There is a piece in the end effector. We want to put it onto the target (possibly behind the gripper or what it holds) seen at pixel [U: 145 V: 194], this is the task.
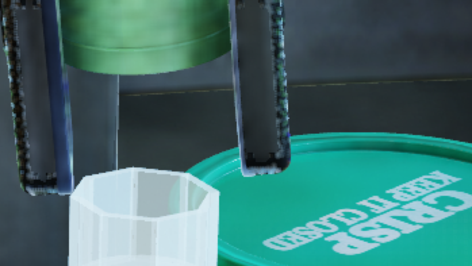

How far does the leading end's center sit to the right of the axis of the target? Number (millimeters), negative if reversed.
-0.5
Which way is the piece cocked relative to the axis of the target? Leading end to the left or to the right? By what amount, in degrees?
6 deg right
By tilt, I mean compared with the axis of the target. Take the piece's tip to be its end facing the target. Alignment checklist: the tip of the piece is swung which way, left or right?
right
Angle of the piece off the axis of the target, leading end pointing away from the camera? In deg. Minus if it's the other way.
1
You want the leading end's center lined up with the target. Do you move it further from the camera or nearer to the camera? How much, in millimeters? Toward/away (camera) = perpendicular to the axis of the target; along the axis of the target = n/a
4.0 mm further
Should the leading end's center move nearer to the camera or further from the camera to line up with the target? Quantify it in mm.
4.0 mm further
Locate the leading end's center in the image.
[145, 40]
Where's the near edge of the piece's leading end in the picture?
[145, 75]
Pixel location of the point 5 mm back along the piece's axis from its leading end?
[143, 6]
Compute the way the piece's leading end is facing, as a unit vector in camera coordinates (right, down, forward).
[0.07, 0.91, 0.40]
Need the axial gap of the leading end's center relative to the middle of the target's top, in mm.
23.8
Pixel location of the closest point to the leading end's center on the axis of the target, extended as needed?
[149, 31]
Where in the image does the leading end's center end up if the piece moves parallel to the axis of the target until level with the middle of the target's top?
[141, 204]
